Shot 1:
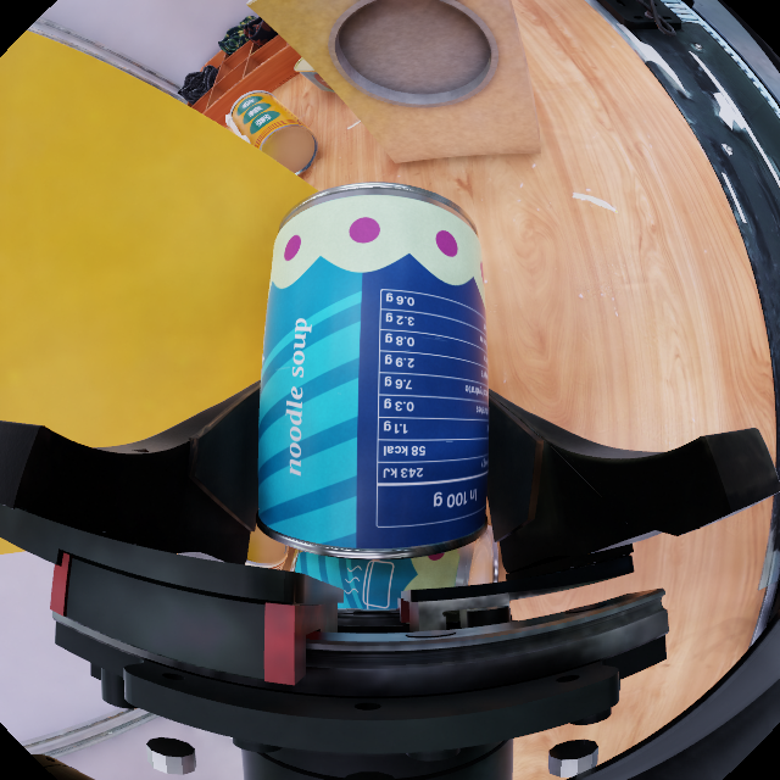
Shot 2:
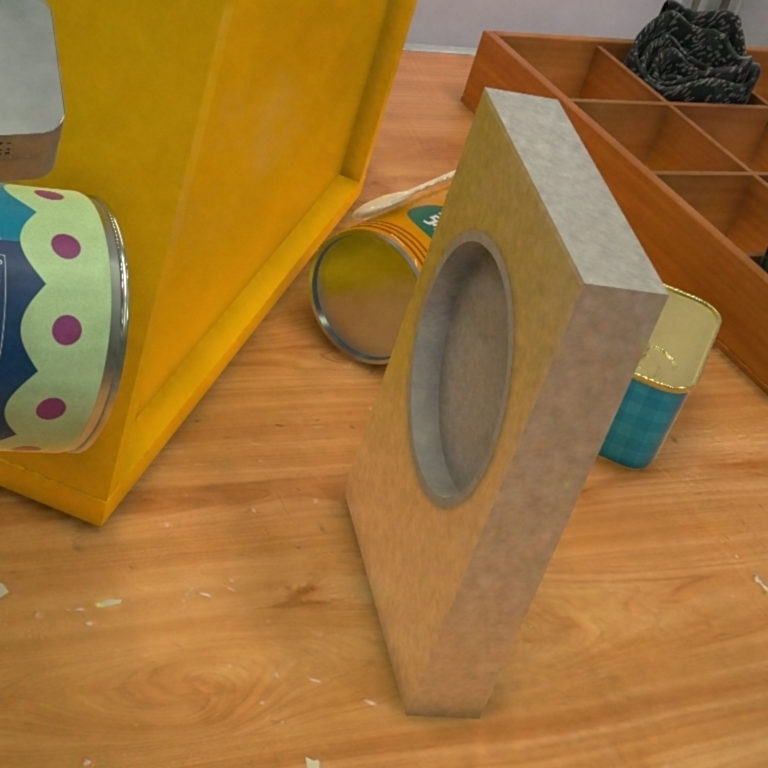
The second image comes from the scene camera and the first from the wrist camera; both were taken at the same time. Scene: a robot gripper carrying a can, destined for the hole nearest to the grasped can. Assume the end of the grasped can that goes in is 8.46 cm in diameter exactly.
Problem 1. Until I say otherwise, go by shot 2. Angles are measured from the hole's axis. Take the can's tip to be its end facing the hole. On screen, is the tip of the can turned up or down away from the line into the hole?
up
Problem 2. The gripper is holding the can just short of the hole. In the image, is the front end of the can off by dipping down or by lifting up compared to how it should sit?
up
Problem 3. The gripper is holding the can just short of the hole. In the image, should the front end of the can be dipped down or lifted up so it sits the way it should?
down
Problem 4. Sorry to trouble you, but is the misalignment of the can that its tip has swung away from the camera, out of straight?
Yes
